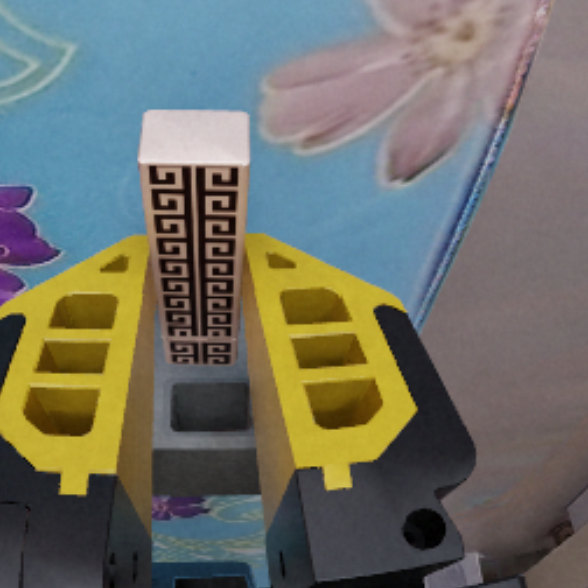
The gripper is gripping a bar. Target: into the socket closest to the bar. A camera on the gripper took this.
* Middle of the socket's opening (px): (210, 406)
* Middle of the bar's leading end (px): (200, 345)
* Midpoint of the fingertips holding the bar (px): (197, 247)
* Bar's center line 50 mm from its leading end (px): (196, 238)
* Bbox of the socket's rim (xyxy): [170, 382, 251, 431]
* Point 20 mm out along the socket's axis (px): (208, 368)
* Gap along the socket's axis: 20.1 mm
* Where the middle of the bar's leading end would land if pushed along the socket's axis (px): (203, 385)

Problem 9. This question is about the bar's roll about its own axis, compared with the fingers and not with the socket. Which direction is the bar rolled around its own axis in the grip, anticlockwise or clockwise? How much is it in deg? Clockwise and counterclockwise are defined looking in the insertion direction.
Clockwise, 3°

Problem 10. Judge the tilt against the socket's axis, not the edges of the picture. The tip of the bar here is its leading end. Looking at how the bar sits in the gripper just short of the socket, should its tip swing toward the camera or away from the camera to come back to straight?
Its tip should swing 10° toward the camera.

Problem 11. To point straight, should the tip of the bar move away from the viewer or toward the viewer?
toward

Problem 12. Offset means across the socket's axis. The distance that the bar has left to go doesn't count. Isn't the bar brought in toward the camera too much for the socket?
No

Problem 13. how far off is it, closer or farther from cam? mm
farther, 7.3 mm
